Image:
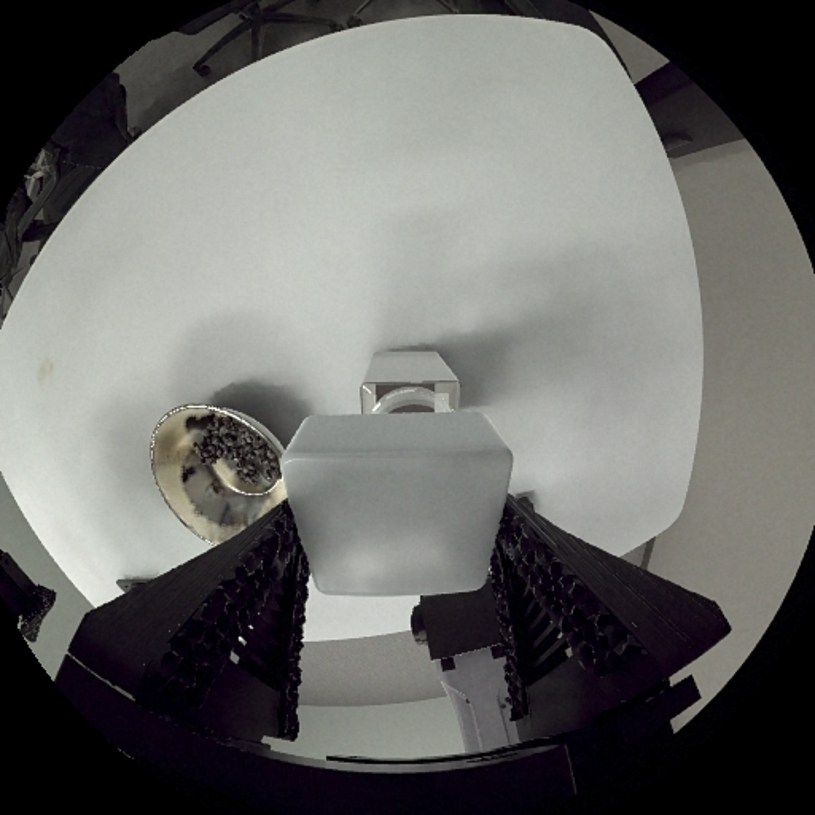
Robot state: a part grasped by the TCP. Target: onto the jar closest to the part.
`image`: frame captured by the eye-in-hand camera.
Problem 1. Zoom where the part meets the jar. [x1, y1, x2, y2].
[280, 280, 620, 620]
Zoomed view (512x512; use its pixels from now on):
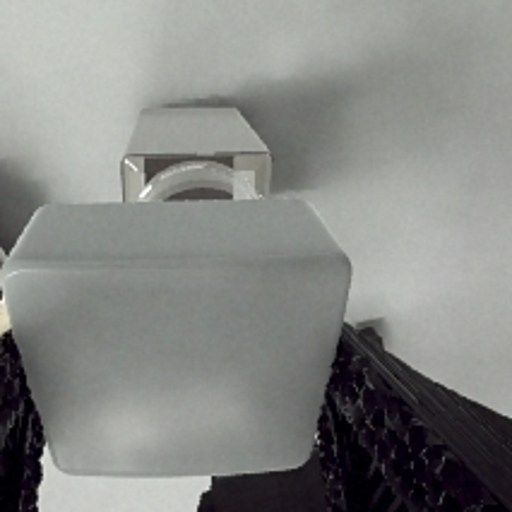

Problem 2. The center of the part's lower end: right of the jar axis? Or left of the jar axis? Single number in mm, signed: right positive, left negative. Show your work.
Leading end at [177, 319], jar at [201, 248]
Gap along the axis ≈ 59.0 mm
Pushed straight on, it lands at [174, 218]
Its miss has a component of 24.7 px left
Scale that way ≈ 2.87 px/mm
Offset = 24.7 / 2.87 = 8.6 mm
Answer: -8.6

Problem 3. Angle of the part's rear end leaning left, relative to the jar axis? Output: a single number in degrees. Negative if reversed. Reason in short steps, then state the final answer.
Leading end at [177, 319]
20 mm back along its center line: [179, 380]
If it were straight, that would be at [178, 378]
The difference has a component of 0.0 px left
At about 5.13 px/mm, that's 0.0 / 5.13 = 0.0 mm
Its rear end leans asin(0.0 / 20) = 0° that way
Answer: 0

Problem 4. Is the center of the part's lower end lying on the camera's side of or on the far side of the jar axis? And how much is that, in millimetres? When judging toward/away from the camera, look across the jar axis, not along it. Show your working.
Leading end at [177, 319], jar at [201, 248]
Gap along the axis ≈ 59.0 mm
Pushed straight on, it lands at [174, 218]
Its miss has a component of 32.6 px towards the camera
Scale that way ≈ 2.59 px/mm
Offset = 32.6 / 2.59 = 12.6 mm
Answer: 12.6 mm to the camera's side
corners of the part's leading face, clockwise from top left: [30, 203], [317, 197], [289, 398], [70, 404]
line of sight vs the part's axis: 37°
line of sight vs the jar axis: 27°
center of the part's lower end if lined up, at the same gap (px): [217, 357]
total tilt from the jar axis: 2°
